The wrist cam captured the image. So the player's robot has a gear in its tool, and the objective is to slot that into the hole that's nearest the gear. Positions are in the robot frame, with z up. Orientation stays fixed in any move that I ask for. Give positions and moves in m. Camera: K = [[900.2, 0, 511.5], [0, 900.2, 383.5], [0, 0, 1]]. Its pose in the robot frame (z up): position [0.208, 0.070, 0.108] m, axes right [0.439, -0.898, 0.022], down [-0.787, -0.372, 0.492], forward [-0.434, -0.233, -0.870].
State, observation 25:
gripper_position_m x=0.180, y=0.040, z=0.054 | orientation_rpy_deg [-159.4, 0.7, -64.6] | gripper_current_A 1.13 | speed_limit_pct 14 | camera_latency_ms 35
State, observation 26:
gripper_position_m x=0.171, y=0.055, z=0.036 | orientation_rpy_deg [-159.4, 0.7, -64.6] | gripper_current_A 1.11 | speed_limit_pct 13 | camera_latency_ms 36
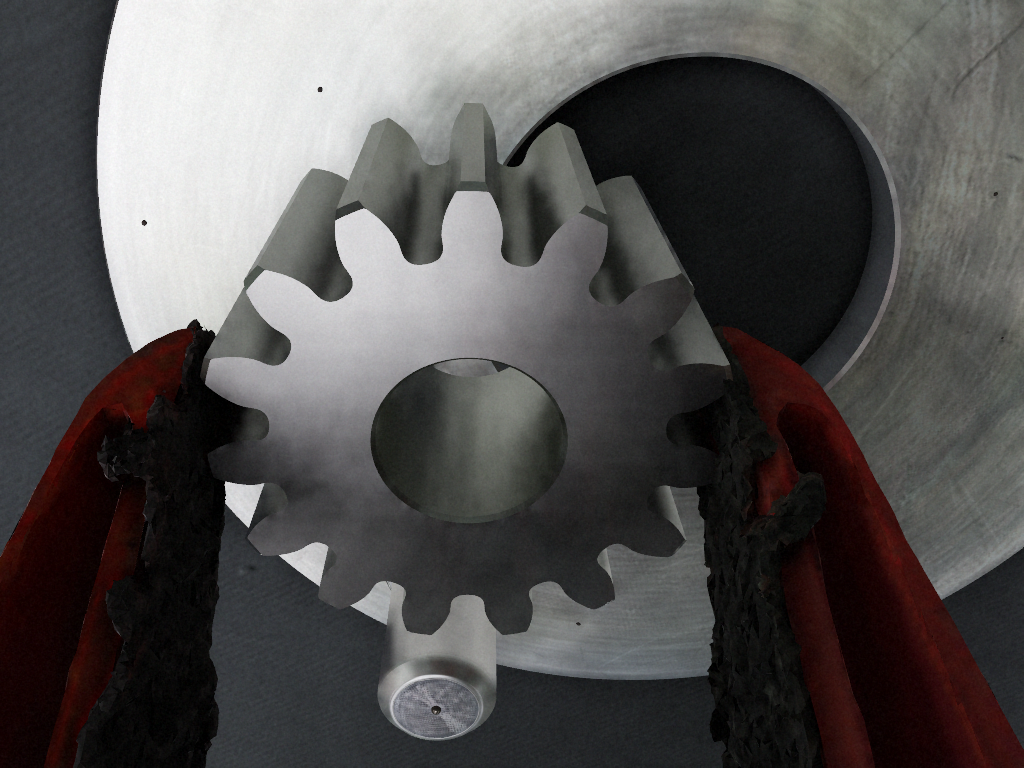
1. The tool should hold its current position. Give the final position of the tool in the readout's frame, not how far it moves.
x=0.171, y=0.055, z=0.036
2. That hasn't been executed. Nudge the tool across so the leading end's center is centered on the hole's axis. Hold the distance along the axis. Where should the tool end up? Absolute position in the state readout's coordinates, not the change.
x=0.180, y=0.031, z=0.036
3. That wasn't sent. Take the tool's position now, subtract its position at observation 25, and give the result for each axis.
x=-0.009, y=0.015, z=-0.018
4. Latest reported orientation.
[-159.4, 0.7, -64.6]
